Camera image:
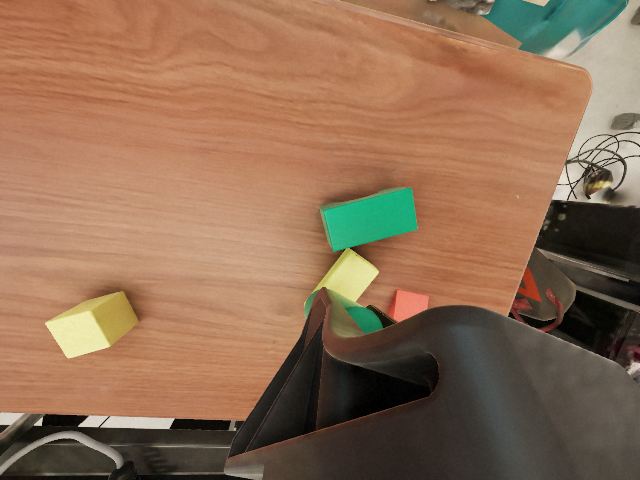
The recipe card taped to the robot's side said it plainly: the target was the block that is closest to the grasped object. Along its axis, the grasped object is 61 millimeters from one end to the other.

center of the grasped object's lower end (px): (323, 308)
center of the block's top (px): (341, 292)
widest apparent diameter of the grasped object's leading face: 42 px
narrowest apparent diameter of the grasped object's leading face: 39 px
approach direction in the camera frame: [-0.09, -0.23, 0.97]
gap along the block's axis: 9.4 mm
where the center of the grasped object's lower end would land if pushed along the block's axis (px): (322, 302)

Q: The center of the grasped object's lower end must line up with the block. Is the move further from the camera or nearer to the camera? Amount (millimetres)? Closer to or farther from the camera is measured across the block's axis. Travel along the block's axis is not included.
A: nearer, 3.4 mm

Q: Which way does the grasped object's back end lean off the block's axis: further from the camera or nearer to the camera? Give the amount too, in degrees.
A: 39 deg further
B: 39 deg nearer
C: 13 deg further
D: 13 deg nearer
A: D

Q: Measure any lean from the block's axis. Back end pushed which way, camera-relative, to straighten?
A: Away from the camera.

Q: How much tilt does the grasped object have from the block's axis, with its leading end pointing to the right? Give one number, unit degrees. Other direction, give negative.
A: -13

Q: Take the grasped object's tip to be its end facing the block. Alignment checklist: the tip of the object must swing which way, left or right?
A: right
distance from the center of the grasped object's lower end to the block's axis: 16.6 mm
